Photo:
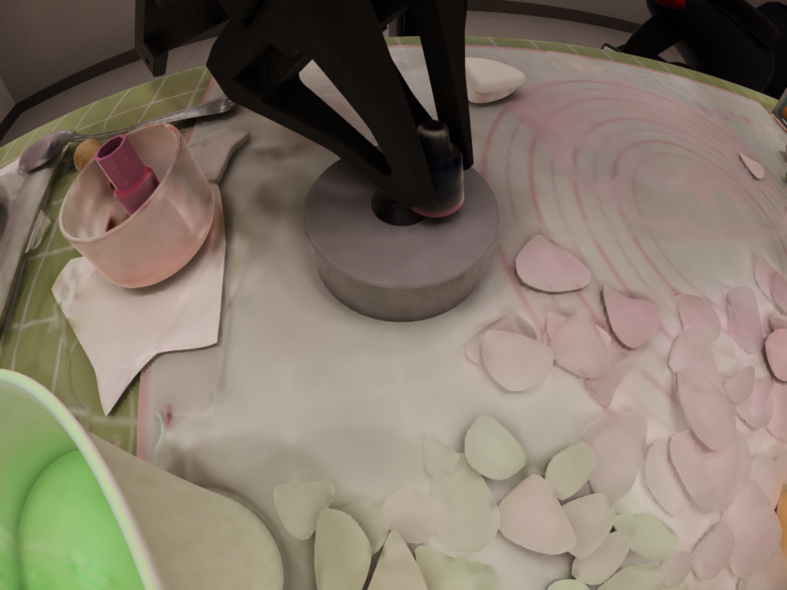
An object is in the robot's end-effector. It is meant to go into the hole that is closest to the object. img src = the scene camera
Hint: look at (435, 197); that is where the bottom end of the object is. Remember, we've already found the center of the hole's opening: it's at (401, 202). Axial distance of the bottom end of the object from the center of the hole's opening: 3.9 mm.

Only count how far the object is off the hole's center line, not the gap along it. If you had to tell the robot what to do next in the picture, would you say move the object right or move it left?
I'd say move it left.
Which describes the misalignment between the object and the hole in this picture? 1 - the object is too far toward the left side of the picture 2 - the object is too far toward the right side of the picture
2
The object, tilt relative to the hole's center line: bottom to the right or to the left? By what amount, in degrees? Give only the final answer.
Right, 6°
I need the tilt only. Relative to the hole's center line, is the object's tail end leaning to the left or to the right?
Left
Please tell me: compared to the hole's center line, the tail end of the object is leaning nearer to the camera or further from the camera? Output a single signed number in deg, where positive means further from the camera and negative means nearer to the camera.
1
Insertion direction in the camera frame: [0.00, 0.50, 0.87]
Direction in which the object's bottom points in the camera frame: [0.10, 0.51, 0.85]
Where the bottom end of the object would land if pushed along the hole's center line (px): (434, 204)
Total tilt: 6°
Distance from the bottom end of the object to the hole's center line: 12.1 mm
